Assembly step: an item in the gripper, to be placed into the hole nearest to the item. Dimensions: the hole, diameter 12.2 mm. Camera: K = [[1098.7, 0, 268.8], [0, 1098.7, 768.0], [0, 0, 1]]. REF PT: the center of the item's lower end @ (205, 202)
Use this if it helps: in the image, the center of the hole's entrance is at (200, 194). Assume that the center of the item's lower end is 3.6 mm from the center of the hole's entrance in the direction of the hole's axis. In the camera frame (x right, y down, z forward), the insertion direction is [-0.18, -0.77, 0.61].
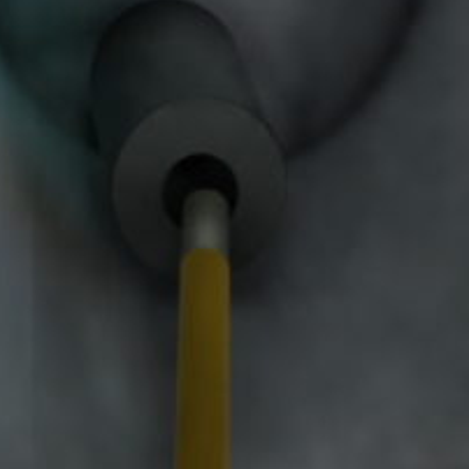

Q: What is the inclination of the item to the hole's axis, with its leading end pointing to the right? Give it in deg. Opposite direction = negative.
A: 12
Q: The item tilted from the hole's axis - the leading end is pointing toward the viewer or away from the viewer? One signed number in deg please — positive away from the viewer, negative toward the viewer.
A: -9
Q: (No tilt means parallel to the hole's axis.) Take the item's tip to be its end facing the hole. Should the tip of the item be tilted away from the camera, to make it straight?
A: Yes
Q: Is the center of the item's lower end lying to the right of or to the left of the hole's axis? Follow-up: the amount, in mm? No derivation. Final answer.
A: 0.5 mm right
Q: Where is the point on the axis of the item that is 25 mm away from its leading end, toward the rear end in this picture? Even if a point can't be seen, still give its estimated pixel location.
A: (204, 316)
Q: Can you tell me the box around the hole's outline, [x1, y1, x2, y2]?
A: [161, 153, 238, 233]
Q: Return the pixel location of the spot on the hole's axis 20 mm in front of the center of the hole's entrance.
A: (219, 257)
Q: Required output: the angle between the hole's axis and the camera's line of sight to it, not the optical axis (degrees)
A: 25
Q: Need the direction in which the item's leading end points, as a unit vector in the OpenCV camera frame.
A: [-0.02, -0.89, 0.45]
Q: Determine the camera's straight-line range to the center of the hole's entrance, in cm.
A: 19.5 cm
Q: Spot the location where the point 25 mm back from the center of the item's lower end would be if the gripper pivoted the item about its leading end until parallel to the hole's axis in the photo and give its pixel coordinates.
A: (230, 283)
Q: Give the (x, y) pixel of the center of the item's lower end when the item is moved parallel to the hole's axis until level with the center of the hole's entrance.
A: (202, 191)
